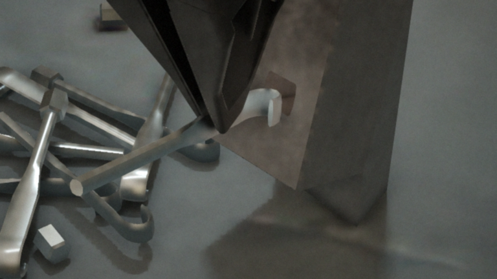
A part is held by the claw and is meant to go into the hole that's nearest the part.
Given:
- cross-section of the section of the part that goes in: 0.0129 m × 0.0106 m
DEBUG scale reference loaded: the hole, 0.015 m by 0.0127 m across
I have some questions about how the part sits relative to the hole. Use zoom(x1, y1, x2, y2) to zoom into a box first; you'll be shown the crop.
zoom(170, 30, 340, 200)
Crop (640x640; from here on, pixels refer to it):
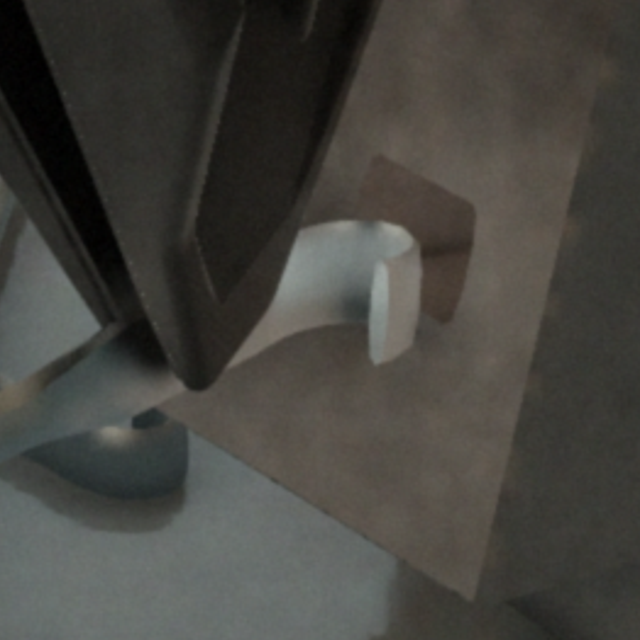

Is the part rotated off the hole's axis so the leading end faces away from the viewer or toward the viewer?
away

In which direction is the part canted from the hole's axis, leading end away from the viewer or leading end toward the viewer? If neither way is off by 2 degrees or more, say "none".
away

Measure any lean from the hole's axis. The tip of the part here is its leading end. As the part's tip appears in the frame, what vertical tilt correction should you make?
Tip tilted down

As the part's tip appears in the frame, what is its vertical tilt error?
Tip tilted up

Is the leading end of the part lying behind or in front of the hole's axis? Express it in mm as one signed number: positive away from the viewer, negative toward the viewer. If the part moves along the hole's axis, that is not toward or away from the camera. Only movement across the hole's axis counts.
2.5

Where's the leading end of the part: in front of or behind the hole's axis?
behind

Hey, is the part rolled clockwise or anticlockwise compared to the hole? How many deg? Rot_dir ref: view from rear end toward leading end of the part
anticlockwise, 7 degrees

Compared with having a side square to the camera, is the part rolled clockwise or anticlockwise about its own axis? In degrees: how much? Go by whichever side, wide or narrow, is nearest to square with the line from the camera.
clockwise, 36 degrees

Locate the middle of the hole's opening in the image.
(411, 238)

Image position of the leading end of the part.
(394, 273)

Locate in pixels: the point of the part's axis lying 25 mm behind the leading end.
(243, 346)

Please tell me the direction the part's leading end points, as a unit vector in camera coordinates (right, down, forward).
[0.57, -0.29, 0.77]

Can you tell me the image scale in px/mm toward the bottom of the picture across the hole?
10.4

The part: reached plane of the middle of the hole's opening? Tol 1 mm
yes

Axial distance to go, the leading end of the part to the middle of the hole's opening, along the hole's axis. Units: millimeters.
0.6 mm

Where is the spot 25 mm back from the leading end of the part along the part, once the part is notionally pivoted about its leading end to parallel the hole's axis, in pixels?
(207, 311)

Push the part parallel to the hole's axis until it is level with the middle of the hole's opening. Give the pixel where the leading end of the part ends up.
(399, 272)
